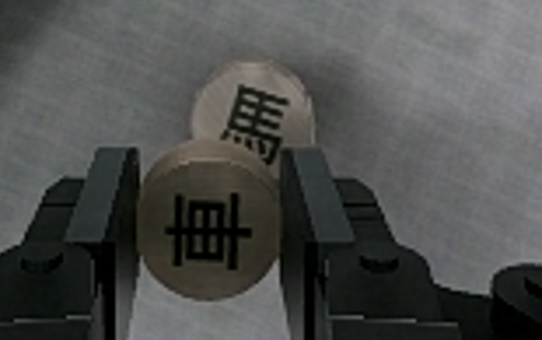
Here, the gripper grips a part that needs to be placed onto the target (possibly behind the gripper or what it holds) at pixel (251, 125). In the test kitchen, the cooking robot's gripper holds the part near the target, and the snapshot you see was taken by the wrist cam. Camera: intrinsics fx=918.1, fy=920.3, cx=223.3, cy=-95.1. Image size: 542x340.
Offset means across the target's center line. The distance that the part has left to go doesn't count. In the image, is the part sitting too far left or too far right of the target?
Left
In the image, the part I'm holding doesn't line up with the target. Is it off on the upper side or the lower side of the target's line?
lower
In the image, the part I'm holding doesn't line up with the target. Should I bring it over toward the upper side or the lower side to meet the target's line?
upper
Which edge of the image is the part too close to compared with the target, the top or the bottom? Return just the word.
bottom
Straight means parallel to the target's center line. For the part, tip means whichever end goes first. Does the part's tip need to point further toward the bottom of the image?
Yes
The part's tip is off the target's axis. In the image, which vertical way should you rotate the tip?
Down
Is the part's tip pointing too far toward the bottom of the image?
No
